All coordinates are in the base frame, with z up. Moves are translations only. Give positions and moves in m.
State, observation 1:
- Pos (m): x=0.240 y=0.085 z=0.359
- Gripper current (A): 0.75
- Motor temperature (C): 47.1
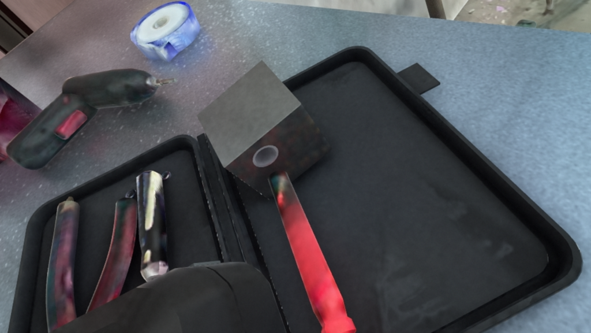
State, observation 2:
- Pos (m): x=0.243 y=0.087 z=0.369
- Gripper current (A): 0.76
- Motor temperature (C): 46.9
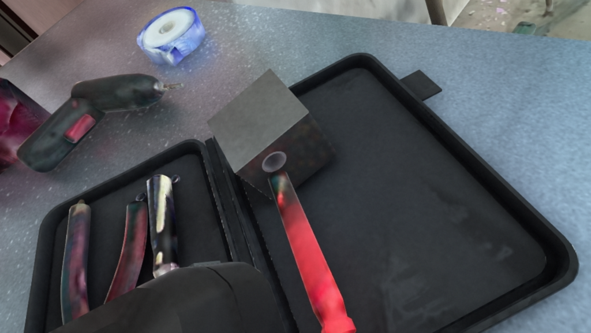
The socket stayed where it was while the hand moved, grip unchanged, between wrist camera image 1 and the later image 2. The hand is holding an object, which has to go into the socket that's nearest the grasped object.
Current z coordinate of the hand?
0.369 m

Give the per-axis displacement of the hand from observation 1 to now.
x=0.003 y=0.002 z=0.010

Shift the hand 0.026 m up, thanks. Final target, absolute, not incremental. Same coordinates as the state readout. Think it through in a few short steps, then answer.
Now at x=0.243 y=0.087 z=0.369
Move by x=0.000 y=0.000 z=0.026
x: 0.243 + 0.000 = 0.243
y: 0.087 + 0.000 = 0.087
z: 0.369 + 0.026 = 0.395
Answer: x=0.243 y=0.087 z=0.395
